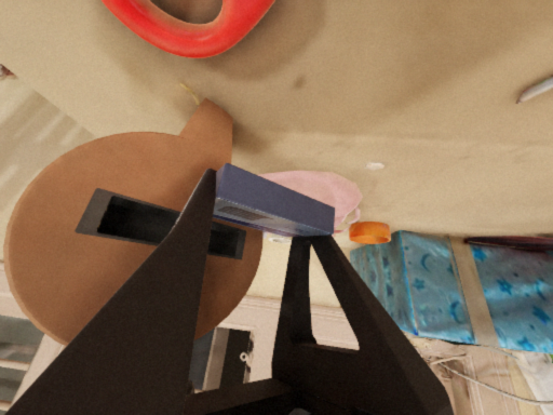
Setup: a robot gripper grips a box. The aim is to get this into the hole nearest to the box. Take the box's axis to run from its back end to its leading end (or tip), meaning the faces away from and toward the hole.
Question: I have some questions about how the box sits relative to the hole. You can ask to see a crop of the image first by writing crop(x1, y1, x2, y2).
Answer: crop(20, 80, 350, 410)
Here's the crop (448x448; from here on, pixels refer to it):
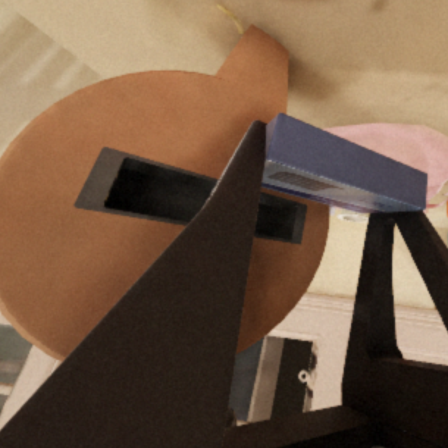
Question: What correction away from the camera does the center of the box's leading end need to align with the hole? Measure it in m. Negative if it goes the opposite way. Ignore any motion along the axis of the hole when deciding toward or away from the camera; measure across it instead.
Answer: -0.031
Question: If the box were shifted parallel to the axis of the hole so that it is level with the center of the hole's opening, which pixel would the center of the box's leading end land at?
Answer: (300, 186)
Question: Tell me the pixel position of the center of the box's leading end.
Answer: (309, 183)
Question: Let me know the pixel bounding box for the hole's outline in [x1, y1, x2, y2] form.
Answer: [101, 156, 297, 239]
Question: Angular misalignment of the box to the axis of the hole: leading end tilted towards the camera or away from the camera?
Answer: away
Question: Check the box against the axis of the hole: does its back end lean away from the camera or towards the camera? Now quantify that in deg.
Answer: 12.2° towards
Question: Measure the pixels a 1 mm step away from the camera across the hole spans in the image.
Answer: 3.3
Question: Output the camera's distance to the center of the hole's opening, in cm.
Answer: 9.1 cm
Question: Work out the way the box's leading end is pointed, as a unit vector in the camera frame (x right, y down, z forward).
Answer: [-0.53, 0.18, 0.83]
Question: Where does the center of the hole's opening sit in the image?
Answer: (223, 205)
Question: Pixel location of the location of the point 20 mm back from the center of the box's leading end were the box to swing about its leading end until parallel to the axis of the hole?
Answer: (344, 174)
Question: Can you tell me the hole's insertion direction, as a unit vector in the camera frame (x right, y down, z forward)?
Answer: [-0.70, 0.18, 0.69]
